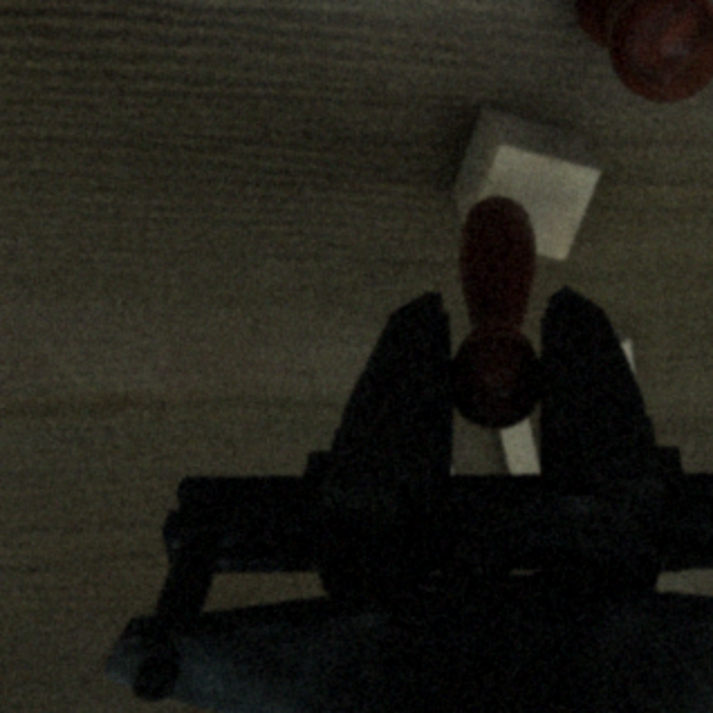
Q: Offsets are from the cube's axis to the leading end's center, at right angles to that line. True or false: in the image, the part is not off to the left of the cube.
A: False
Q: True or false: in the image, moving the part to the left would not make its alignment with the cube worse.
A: False
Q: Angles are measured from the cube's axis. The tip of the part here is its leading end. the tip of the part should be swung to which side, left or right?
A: left
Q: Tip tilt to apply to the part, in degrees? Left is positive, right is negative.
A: +9°
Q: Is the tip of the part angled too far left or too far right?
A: Too far right
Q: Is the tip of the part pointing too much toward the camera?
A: No
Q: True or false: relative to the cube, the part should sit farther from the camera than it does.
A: True
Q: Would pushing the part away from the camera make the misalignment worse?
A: No
